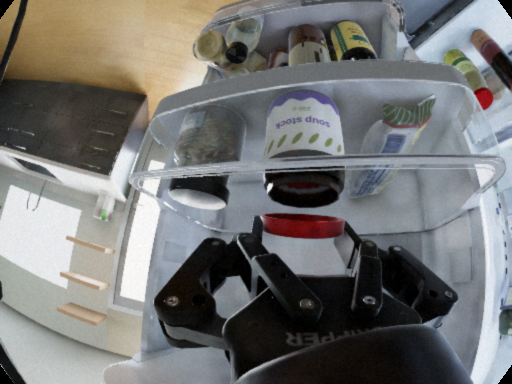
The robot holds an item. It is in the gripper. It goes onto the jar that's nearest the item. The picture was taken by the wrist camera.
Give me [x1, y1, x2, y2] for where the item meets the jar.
[200, 130, 350, 280]
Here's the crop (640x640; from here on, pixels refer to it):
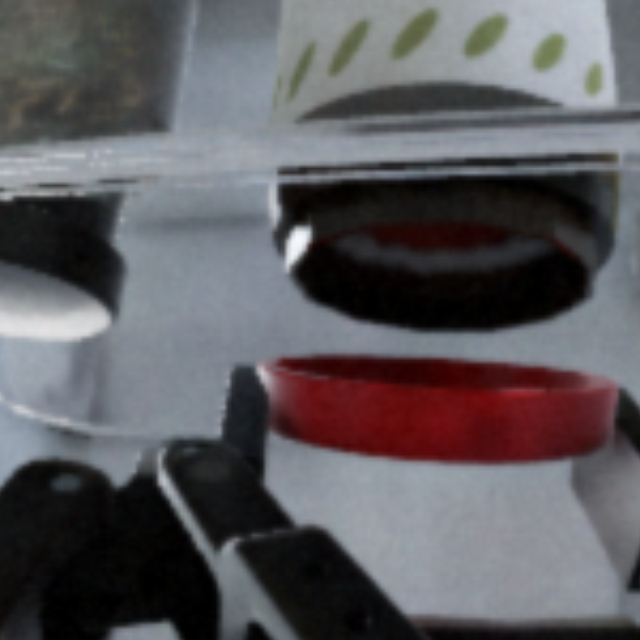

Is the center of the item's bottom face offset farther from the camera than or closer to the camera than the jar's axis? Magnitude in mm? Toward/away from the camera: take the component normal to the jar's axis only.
farther, 1 mm

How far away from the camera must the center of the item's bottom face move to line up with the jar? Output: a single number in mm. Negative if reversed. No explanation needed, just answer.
-1

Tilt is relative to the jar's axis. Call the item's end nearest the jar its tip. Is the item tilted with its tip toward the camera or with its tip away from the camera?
It's tilted 20° with its tip toward the camera.

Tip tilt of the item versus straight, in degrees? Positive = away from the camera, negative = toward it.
-20°
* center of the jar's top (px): (442, 286)
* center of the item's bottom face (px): (438, 370)
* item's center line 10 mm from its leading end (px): (434, 426)
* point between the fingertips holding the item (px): (423, 414)
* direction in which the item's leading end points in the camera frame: [0.05, -1.00, 0.02]
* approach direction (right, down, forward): [0.12, -0.93, 0.36]
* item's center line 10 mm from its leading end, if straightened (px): (435, 425)
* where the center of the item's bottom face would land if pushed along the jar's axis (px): (442, 287)
